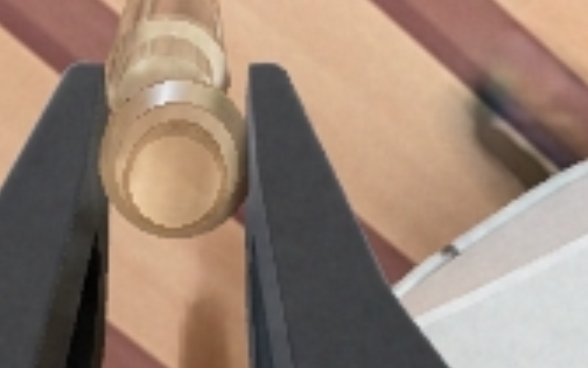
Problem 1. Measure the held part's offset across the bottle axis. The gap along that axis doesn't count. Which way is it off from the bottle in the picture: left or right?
Right
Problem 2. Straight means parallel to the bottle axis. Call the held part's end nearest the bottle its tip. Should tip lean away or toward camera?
toward
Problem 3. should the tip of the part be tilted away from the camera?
no
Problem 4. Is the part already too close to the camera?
No
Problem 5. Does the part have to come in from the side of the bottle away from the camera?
Yes
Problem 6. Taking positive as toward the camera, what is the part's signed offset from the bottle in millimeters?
-3.5 mm
